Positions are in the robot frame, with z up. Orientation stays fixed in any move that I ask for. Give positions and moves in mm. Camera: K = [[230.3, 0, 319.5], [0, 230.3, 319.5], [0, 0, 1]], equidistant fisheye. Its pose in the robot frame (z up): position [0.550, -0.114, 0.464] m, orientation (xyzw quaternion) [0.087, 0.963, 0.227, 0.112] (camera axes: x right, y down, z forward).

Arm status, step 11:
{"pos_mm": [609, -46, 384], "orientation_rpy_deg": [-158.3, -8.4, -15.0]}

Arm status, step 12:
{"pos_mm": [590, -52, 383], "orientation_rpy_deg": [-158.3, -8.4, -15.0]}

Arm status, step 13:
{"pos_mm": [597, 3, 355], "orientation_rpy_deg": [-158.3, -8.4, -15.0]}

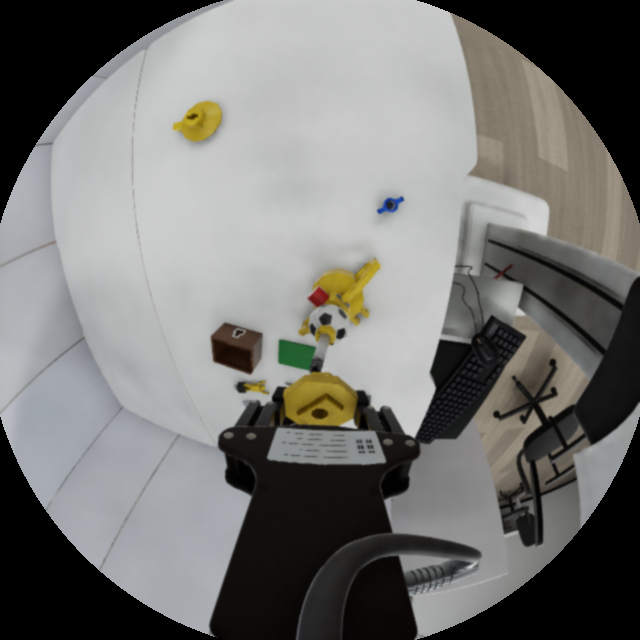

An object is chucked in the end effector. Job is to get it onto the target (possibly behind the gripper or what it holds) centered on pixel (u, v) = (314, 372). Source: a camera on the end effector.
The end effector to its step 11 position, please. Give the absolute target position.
[609, -46, 384]

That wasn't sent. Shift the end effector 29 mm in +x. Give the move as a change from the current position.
[29, 0, 0]

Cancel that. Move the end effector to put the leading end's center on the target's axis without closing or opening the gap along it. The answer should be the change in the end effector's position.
[8, 0, 0]
